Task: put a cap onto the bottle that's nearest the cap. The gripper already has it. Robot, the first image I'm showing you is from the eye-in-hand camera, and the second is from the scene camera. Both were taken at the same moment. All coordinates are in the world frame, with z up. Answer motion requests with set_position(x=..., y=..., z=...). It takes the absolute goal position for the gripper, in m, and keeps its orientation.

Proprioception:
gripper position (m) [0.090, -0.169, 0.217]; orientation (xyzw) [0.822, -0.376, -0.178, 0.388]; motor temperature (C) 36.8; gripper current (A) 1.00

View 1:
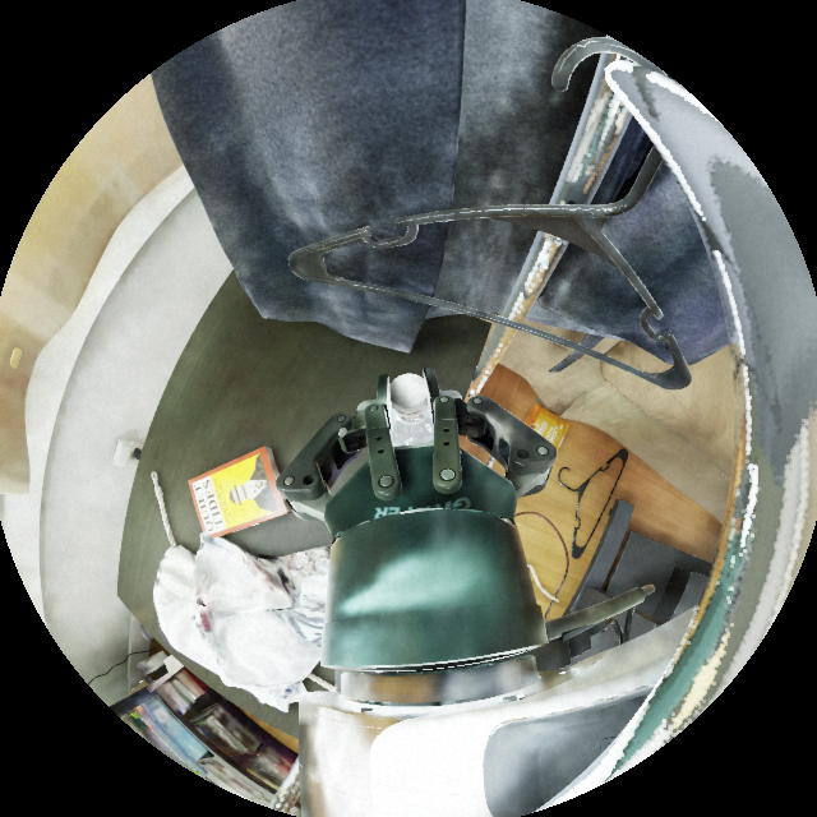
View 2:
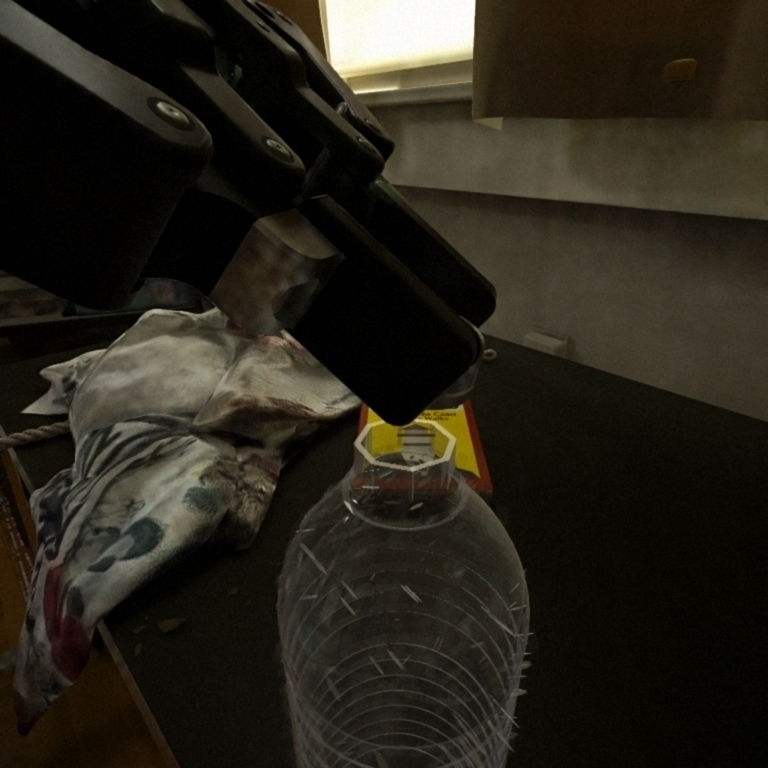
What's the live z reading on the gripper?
0.217
